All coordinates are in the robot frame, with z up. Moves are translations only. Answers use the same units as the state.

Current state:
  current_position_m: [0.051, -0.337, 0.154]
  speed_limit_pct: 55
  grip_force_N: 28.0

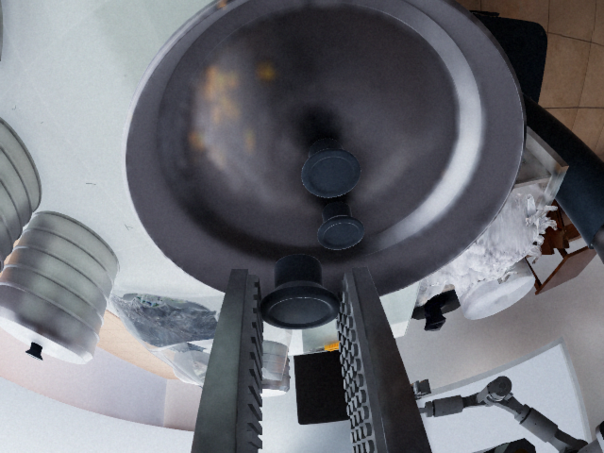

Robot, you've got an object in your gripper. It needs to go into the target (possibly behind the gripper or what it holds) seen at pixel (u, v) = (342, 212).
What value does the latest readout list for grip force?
28.0 N
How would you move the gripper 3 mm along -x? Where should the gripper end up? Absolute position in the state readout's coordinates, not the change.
[0.048, -0.337, 0.154]
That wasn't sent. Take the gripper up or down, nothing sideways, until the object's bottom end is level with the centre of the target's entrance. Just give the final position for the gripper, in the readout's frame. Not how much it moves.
[0.051, -0.337, 0.136]
